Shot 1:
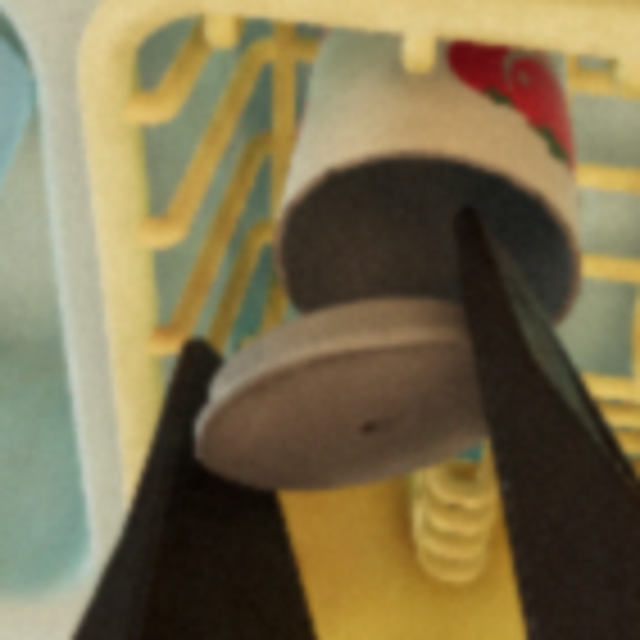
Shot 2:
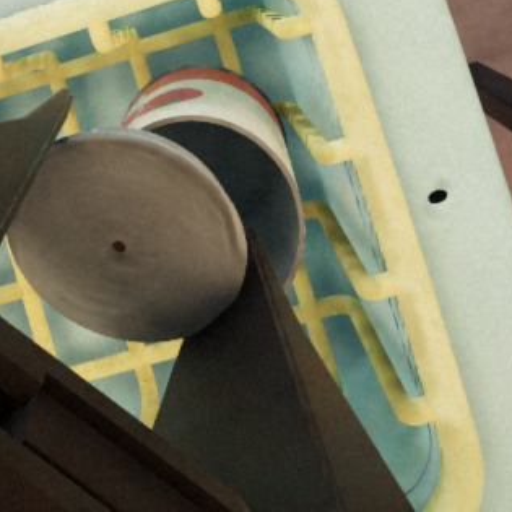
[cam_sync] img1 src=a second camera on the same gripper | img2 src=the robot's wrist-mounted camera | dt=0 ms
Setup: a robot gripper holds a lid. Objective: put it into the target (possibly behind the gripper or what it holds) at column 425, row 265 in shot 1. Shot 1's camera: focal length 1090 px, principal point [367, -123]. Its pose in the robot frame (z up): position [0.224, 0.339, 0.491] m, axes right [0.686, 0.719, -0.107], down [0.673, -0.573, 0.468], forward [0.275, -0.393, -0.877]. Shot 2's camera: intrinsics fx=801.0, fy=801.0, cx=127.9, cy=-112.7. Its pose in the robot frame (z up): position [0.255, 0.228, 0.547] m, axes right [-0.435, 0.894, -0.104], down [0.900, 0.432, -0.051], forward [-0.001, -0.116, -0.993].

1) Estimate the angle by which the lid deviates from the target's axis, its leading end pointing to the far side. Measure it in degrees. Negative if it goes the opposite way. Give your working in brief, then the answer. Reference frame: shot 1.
If it were straight, the lid would be seen about 53° from end-on
It's seen about 67° from end-on
Its tail end leans 67 - 53 = 14° to the far side, so its leading end points to the near side
Answer: -14

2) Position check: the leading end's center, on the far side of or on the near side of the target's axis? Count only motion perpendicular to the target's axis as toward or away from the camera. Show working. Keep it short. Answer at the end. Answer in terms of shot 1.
Shot 1: leading end at [358, 370], target at [425, 265]
Shot 2: leading end at [129, 218], target at [194, 224]
Let g be the gap along the axis, d the offset away from shot 1's camera, and s the offset to the right in shot 1
s ≈ -7.7 mm
In shot 1 it looks 14.7 mm out along the axis: 0.74 g + 0.67 d + 0.02 s = 14.7
In shot 2 it looks -12.6 mm across the axis (right is positive): -0.94 d + 0.35 s = -12.6
Solving: g = 10.5 mm, d = 10.5 mm
Answer: Far side

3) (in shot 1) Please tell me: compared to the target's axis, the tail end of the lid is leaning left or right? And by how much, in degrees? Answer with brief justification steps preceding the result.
Leading end at [358, 370]
10 mm back along its center line: [371, 445]
If it were straight, that would be at [350, 436]
The difference has a component of 21.9 px right
At about 7.55 px/mm, that's 21.9 / 7.55 = 2.9 mm
Its tail end leans asin(2.9 / 10) = 17° that way, so its leading end points left
Answer: Right, 17°
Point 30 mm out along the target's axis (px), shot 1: [409, 462]
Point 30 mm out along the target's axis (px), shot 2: [191, 289]
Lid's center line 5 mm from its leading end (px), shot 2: [123, 236]
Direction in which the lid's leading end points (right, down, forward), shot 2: [0.23, -0.29, 0.93]
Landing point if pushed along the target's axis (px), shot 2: [134, 200]
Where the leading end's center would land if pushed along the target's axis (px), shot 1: [366, 309]
